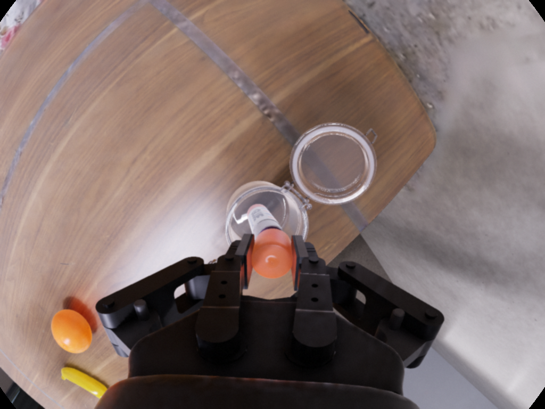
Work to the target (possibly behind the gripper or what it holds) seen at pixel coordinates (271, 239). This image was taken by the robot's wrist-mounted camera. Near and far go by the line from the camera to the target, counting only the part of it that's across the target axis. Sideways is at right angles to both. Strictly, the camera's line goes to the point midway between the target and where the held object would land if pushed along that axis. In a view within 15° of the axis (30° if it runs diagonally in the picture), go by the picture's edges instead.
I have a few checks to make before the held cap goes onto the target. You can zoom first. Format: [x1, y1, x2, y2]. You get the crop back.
[220, 180, 320, 280]
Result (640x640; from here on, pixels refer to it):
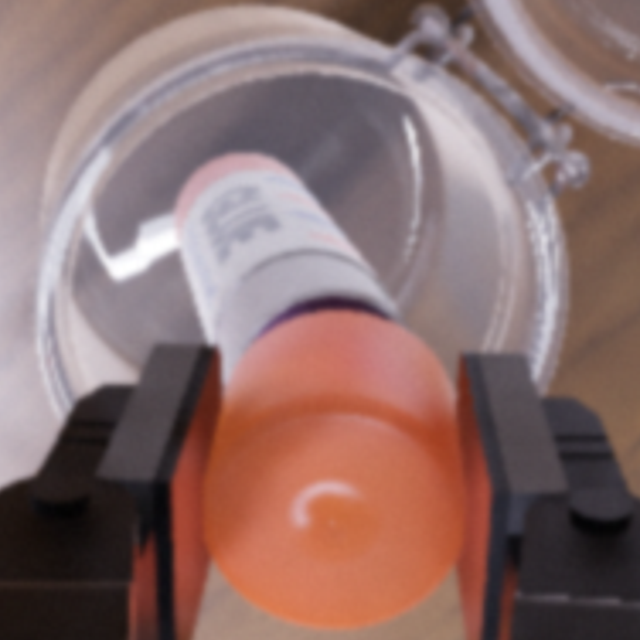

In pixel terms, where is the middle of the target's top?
[329, 383]

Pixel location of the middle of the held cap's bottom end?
[339, 420]

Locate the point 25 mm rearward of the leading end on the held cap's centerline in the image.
[333, 523]

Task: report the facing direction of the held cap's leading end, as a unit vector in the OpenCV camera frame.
[0.02, -0.23, 0.97]

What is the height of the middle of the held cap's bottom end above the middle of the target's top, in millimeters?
19.7 mm

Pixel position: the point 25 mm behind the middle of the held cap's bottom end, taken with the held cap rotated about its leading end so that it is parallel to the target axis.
[384, 507]

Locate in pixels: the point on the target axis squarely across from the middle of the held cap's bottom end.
[359, 437]

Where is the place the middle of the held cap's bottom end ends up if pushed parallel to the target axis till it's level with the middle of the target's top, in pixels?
[311, 367]

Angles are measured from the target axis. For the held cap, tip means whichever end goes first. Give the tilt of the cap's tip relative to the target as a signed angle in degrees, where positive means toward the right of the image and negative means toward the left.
+12°

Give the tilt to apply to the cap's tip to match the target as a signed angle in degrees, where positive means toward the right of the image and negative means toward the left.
-12°

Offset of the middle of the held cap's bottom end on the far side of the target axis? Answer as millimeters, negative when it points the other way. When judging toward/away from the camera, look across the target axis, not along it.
-3.0

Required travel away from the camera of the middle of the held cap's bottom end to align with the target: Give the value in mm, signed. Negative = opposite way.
3.0
